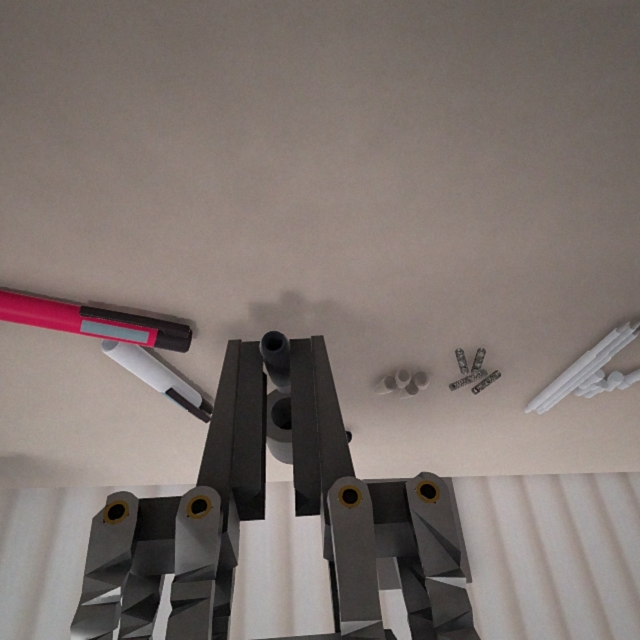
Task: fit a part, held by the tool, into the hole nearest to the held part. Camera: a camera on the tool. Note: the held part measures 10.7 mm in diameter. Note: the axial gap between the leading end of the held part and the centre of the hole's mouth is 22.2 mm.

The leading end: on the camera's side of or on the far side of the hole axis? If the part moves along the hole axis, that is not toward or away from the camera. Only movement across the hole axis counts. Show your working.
Leading end at (285, 384), hole at (288, 413)
Gap along the axis ≈ 22.2 mm
Pushed straight in, it lands at (289, 404)
Its miss has a component of 7.6 px away from the camera
Scale that way ≈ 2.0 px/mm
Offset = 7.6 / 2.0 = 3.8 mm
So: far side
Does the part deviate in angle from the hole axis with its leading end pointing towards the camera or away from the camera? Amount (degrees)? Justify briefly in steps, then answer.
Leading end at (285, 384)
50 mm back along its center line: (273, 342)
If it were straight, that would be at (272, 320)
The difference has a component of 20.3 px towards the camera
At about 2.51 px/mm, that's 20.3 / 2.51 = 8.1 mm
Its rear end leans asin(8.1 / 50) = 9° that way, so its leading end points away from the camera
So: 9° away
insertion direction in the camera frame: [0.03, 0.55, 0.84]
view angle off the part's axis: 17°
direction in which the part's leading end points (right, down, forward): [0.01, 0.41, 0.91]
